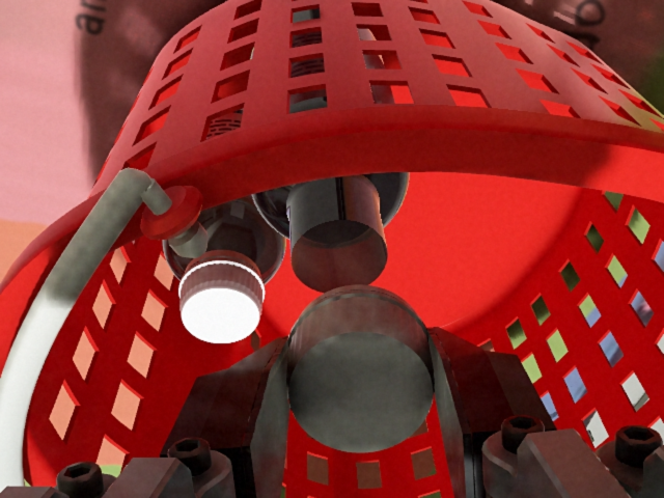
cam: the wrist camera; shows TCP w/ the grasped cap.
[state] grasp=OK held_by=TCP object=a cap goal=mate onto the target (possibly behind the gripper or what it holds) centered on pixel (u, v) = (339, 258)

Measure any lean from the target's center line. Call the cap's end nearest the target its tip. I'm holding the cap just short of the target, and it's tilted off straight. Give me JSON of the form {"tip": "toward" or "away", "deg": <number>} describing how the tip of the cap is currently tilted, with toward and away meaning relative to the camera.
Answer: {"tip": "away", "deg": 16}
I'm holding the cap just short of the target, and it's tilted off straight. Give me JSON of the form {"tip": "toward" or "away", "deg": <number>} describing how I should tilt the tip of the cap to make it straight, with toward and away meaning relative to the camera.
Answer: {"tip": "toward", "deg": 16}
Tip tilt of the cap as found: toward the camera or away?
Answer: As found, the tip is tilted 16° away from the camera.
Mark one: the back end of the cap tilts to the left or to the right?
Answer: left
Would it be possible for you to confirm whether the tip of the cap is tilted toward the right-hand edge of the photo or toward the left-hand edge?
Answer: It is tilted toward the right-hand edge.
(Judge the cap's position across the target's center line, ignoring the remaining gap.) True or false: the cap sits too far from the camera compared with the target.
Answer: True
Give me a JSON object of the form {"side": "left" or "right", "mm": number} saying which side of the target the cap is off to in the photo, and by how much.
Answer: {"side": "right", "mm": 1.7}
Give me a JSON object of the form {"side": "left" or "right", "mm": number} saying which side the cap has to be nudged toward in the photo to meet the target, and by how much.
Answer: {"side": "left", "mm": 1.7}
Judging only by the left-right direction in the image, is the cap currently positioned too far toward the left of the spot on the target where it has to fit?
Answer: No
